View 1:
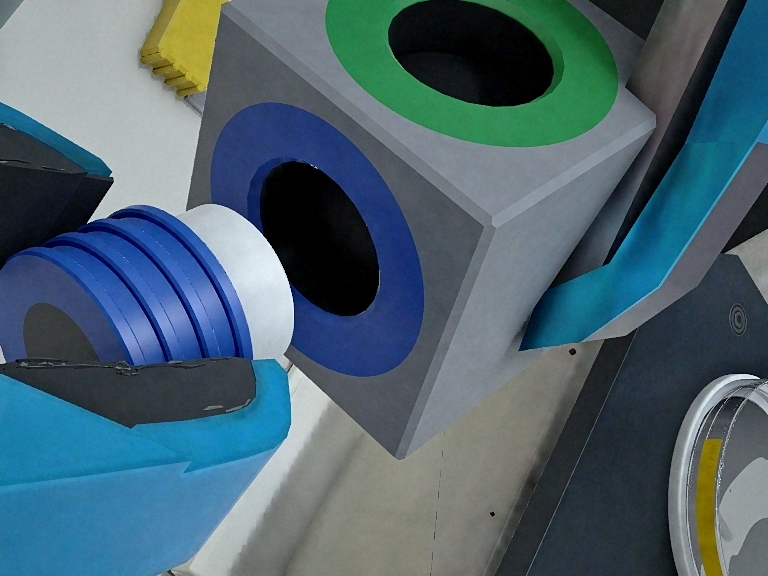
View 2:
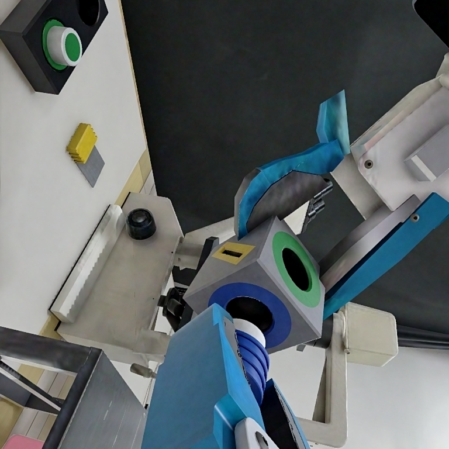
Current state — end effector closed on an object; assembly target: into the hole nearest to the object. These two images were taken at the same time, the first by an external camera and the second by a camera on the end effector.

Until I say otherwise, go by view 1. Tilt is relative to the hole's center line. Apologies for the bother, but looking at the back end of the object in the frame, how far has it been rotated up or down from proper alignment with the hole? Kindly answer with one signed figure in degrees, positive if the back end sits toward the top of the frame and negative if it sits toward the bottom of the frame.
+3°
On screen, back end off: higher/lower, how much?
Higher, 3°
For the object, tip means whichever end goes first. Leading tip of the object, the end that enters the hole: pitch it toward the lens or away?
Toward the lens
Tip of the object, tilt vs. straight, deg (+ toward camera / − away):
-2°
